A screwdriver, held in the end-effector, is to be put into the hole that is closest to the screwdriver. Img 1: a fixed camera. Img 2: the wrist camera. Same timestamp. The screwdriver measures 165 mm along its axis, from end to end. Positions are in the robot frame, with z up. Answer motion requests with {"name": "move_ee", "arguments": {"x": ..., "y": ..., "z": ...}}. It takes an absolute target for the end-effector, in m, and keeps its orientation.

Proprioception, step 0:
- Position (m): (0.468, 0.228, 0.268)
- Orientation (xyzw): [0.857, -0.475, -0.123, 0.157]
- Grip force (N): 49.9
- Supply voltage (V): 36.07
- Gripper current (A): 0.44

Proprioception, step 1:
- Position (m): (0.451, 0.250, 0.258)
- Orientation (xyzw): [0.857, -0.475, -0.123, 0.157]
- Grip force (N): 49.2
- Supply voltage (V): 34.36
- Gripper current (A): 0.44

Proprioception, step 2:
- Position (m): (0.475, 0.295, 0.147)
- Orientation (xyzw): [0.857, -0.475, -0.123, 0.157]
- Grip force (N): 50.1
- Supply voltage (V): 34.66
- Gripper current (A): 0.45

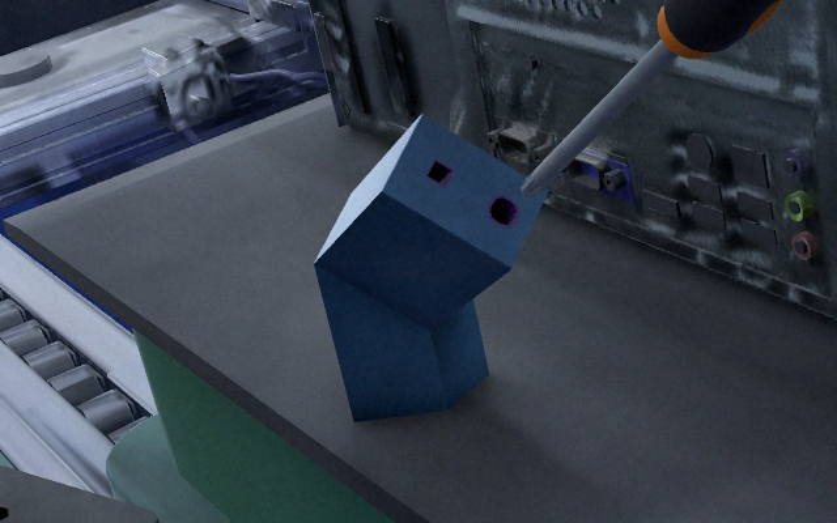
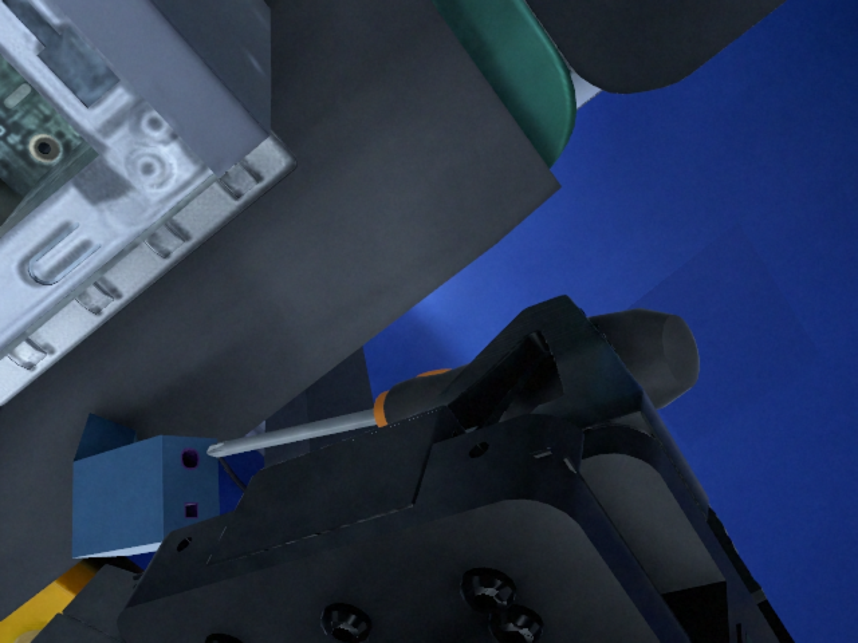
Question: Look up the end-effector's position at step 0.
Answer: (0.468, 0.228, 0.268)
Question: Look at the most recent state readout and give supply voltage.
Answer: 34.66 V
